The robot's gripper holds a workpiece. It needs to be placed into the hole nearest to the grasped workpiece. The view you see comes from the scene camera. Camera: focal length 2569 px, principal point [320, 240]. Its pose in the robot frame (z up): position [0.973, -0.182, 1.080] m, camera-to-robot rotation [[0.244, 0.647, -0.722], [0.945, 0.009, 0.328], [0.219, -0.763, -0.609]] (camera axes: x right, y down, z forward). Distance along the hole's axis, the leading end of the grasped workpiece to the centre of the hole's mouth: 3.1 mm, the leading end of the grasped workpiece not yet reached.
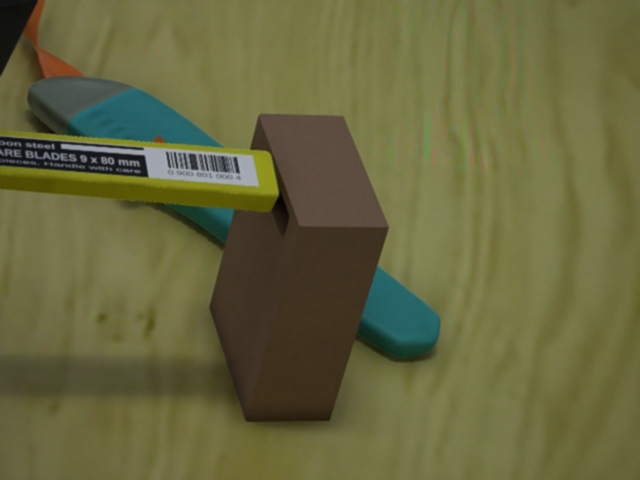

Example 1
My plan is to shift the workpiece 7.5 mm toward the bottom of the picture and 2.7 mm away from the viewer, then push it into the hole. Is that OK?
No. Tilt the workpiece's rear end 3° toward the bottom of the picture, pivoting on its leading end. Turn it 11° anticlockwise, as seen from its rear end. Then make that move, and push it straight in.
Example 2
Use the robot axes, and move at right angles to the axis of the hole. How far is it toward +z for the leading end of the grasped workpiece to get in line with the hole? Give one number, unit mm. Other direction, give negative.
-7.5
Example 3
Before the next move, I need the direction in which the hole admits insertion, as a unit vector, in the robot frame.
[0.00, 1.00, 0.00]
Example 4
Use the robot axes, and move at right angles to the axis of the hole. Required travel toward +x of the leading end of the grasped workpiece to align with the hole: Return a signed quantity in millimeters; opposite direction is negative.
2.6
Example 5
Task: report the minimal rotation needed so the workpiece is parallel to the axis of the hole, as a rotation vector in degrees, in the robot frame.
[4, 0, 1]
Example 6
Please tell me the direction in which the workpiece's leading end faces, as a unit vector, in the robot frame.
[0.02, 1.00, -0.07]
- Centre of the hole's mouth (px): [278, 208]
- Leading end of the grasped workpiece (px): [271, 181]
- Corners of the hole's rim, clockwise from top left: [274, 175], [289, 216], [282, 241], [268, 200]
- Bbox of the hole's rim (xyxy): [268, 175, 289, 241]
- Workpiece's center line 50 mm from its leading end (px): [100, 167]
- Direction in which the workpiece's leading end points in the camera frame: [0.93, 0.07, 0.36]
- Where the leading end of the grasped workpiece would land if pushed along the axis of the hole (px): [282, 182]
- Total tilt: 4°
